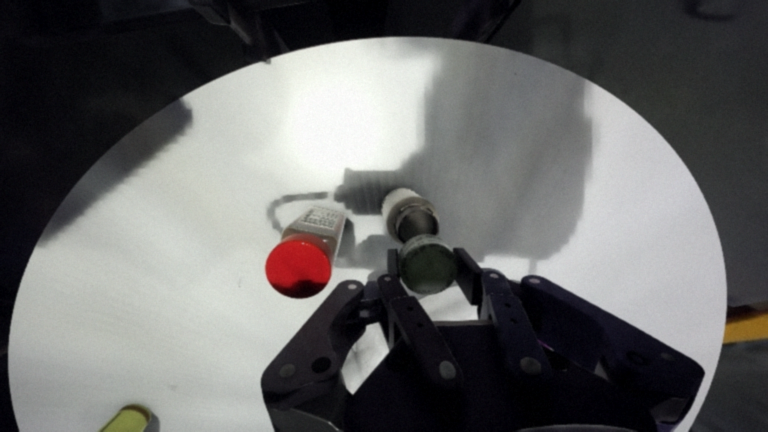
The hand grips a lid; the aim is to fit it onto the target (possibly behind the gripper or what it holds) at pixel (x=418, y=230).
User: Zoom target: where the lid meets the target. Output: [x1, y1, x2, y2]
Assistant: [360, 200, 480, 320]
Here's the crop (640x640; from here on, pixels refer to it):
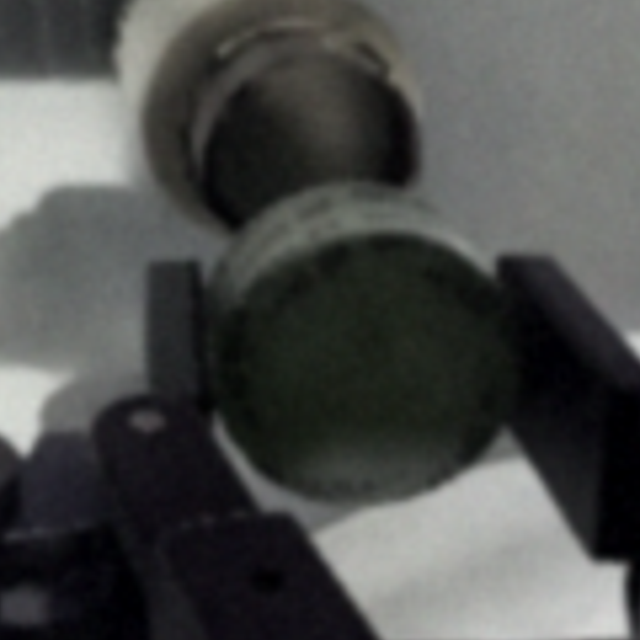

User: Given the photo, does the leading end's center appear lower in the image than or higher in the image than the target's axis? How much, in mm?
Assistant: Lower, 15.1 mm

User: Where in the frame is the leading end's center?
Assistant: (346, 319)

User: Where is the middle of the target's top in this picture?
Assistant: (314, 161)

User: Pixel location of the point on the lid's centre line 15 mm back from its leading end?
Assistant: (369, 377)

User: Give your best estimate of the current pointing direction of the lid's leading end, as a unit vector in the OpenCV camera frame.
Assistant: [-0.02, -0.30, 0.95]

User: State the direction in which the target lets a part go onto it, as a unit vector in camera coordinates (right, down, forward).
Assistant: [-0.09, -0.24, 0.97]

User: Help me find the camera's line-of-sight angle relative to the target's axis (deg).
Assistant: 22 degrees

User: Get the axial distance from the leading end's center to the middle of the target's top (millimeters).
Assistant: 22.5 mm

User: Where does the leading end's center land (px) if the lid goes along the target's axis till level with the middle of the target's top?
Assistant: (308, 256)

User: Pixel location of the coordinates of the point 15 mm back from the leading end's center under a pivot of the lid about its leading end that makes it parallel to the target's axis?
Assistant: (378, 370)

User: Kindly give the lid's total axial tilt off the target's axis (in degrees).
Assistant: 6 degrees
